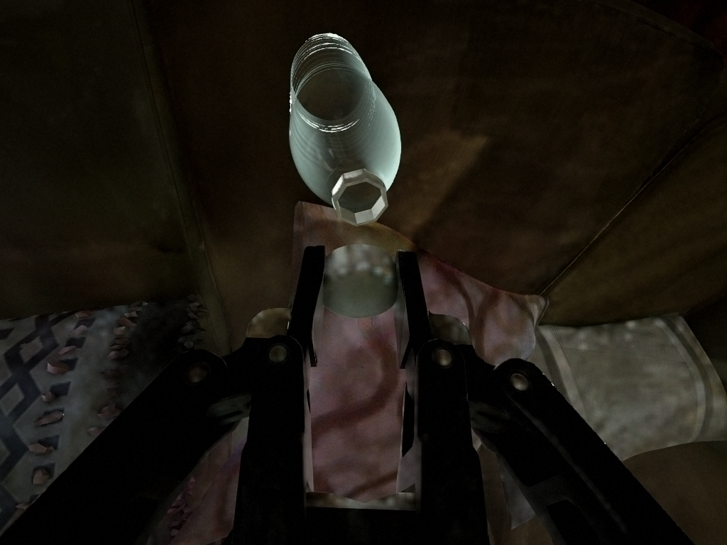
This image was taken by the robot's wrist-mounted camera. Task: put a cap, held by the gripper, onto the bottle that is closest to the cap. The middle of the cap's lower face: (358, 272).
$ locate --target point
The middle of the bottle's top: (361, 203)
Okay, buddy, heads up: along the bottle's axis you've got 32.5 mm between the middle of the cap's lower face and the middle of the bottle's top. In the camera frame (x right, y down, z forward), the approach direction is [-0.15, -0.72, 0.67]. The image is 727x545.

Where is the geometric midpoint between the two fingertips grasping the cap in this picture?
(358, 265)

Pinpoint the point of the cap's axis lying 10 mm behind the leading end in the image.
(358, 292)

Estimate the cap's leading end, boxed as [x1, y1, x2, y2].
[319, 243, 396, 296]

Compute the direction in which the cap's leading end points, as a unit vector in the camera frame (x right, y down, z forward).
[-0.01, -0.73, 0.69]

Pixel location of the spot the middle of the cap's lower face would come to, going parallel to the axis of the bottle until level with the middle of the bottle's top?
(349, 221)

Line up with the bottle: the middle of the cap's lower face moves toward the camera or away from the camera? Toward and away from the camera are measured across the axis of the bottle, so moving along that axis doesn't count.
toward

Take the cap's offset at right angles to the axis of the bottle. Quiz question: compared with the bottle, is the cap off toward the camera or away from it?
Away from it
